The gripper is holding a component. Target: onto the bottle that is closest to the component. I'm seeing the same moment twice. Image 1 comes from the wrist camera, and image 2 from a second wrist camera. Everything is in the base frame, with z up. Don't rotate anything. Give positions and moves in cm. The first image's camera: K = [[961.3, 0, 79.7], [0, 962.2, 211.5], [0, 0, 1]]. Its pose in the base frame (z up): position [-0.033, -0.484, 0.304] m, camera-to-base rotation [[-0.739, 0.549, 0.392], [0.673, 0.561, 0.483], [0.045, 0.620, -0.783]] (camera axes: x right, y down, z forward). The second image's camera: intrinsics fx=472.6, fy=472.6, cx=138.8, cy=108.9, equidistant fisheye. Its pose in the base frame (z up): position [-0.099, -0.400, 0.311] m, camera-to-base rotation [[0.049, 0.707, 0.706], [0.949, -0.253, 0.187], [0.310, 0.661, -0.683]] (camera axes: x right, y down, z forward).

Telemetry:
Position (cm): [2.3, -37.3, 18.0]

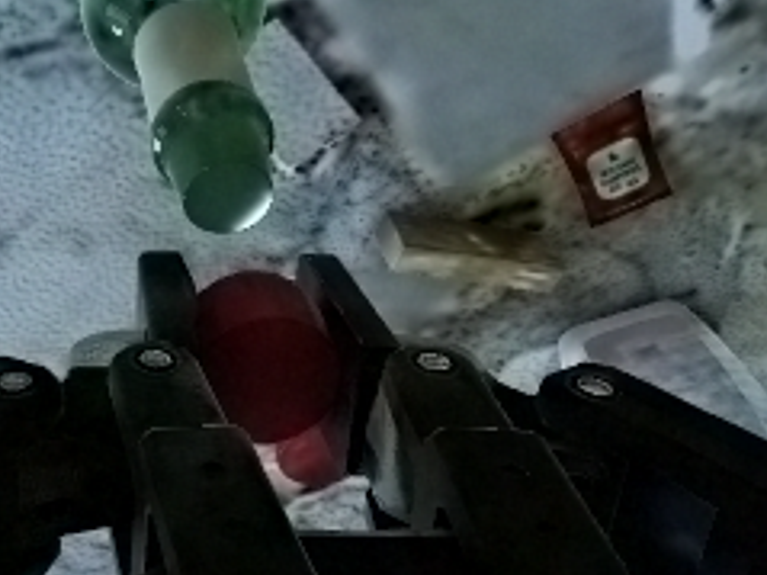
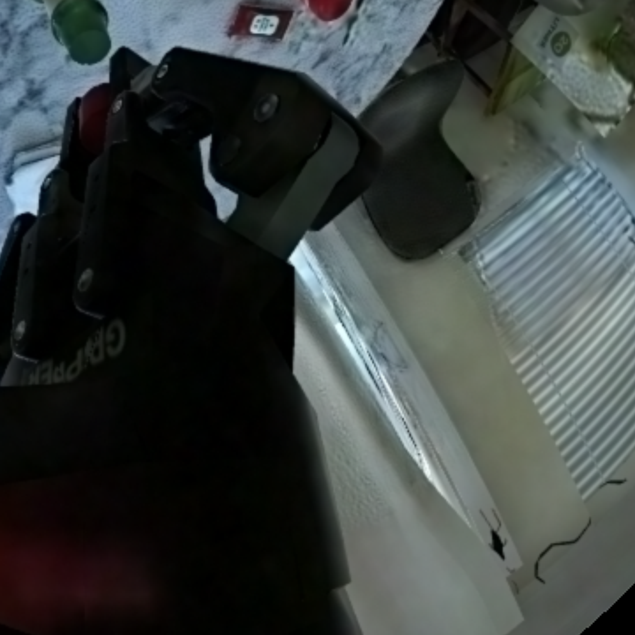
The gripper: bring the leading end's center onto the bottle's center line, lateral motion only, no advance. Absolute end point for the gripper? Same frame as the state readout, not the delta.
[2.1, -37.2, 18.0]
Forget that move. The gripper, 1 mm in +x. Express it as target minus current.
[0.1, 0.0, 0.0]
